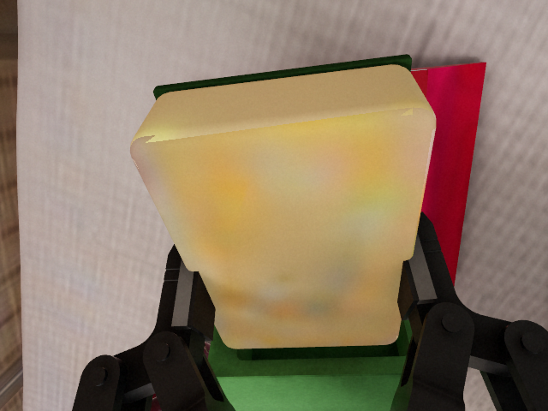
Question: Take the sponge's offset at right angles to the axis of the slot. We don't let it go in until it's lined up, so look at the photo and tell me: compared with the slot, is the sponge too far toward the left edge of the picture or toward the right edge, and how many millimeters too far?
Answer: Toward the left edge, 5 mm

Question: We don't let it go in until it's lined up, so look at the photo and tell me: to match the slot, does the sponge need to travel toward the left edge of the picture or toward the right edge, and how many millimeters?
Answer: Toward the right edge, 5 mm
